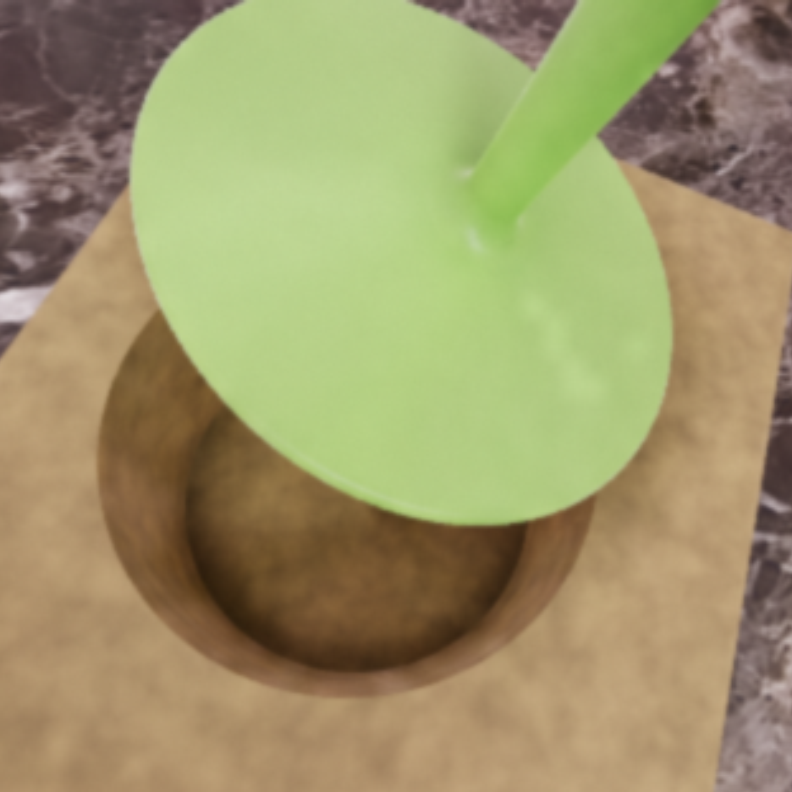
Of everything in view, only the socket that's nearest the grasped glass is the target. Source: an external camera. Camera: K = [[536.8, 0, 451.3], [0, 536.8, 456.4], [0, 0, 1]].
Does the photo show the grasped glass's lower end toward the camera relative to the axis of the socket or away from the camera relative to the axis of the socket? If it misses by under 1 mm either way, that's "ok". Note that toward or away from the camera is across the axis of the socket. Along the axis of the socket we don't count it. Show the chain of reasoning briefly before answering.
Lower end at [456, 246], socket at [366, 432]
Gap along the axis ≈ 20.1 mm
Pushed straight in, it lands at [437, 324]
Its miss has a component of 118.1 px away from the camera
Scale that way ≈ 5.58 px/mm
Offset = 118.1 / 5.58 = 21.2 mm
Answer: away
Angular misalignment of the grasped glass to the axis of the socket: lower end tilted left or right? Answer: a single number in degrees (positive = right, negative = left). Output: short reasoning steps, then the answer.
Lower end at [456, 246]
20 mm back along its center line: [543, 131]
If it were straight, that would be at [489, 112]
The difference has a component of 57.6 px right
At about 9.86 px/mm, that's 57.6 / 9.86 = 5.8 mm
Its top leans asin(5.8 / 20) = 17° that way, so its lower end points left
Answer: -17
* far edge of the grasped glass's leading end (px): [482, 51]
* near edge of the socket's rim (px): [319, 696]
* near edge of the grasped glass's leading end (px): [420, 520]
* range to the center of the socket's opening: 8.5 cm
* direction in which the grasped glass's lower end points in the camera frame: [-0.44, 0.25, 0.87]
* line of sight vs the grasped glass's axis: 45 degrees
